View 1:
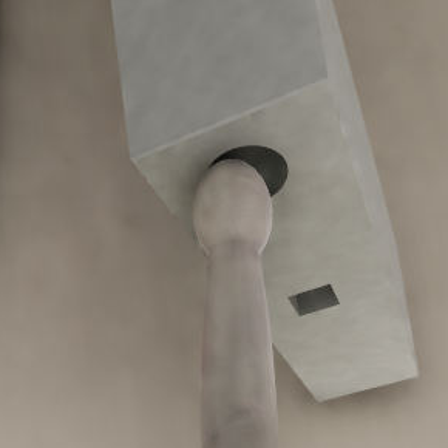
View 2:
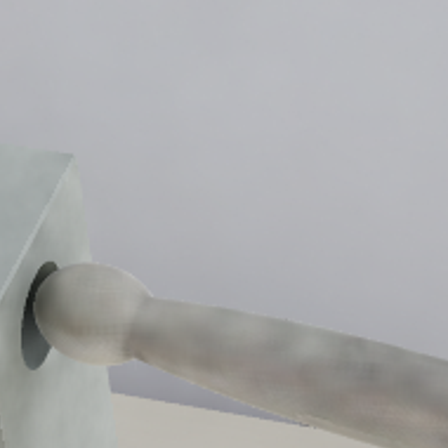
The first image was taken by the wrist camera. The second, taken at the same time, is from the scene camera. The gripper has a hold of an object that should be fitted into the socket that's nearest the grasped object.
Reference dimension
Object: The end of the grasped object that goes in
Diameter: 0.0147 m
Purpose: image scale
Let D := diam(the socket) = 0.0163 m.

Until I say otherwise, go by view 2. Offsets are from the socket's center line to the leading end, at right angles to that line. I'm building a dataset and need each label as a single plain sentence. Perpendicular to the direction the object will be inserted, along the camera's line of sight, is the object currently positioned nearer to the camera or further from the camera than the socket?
It is positioned nearer to the camera.
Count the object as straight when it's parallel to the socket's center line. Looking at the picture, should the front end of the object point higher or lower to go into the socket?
lower
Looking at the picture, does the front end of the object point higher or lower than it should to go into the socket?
higher
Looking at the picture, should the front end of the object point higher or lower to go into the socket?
lower
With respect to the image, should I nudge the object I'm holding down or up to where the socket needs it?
down
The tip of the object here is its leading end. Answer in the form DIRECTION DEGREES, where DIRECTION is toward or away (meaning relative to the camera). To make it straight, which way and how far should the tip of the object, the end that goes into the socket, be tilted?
toward 4
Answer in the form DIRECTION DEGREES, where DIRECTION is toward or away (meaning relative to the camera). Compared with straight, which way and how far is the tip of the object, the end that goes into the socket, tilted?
away 4
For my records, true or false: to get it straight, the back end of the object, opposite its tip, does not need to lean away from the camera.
False
